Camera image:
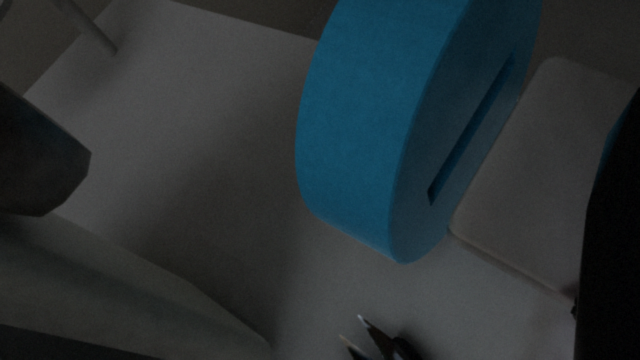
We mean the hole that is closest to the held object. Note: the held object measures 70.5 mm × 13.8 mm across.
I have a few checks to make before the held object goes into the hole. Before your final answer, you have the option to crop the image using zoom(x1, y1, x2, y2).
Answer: zoom(290, 0, 640, 350)
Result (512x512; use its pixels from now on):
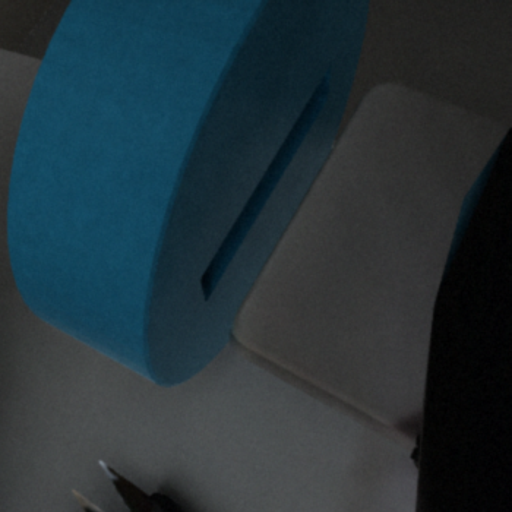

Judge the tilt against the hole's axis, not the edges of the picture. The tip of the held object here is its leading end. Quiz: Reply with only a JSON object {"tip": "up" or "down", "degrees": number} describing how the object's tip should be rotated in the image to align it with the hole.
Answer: {"tip": "down", "degrees": 5}

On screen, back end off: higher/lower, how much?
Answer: Lower, 5°

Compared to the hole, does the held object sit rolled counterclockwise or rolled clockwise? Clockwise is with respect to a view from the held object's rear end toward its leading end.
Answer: Counterclockwise

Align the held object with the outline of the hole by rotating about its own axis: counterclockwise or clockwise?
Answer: Clockwise

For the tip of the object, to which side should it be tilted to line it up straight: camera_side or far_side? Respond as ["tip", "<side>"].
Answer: ["tip", "far_side"]

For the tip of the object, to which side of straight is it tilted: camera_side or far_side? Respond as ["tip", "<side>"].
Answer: ["tip", "camera_side"]

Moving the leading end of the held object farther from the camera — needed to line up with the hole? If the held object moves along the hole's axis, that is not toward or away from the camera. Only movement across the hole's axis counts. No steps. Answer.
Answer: Yes

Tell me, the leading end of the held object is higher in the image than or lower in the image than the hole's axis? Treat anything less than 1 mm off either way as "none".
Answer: Lower

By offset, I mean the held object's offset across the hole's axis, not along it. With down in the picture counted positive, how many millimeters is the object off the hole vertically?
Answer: 3.9 mm

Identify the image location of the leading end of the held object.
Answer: (298, 209)

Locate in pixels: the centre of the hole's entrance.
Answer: (269, 181)

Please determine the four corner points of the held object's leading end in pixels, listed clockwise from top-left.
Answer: (373, 77), (357, 111), (222, 340), (227, 325)

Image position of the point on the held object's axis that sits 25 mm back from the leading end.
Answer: (409, 260)

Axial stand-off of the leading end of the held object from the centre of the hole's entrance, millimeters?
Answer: 13.7 mm

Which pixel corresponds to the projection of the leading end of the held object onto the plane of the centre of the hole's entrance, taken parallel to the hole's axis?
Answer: (241, 188)
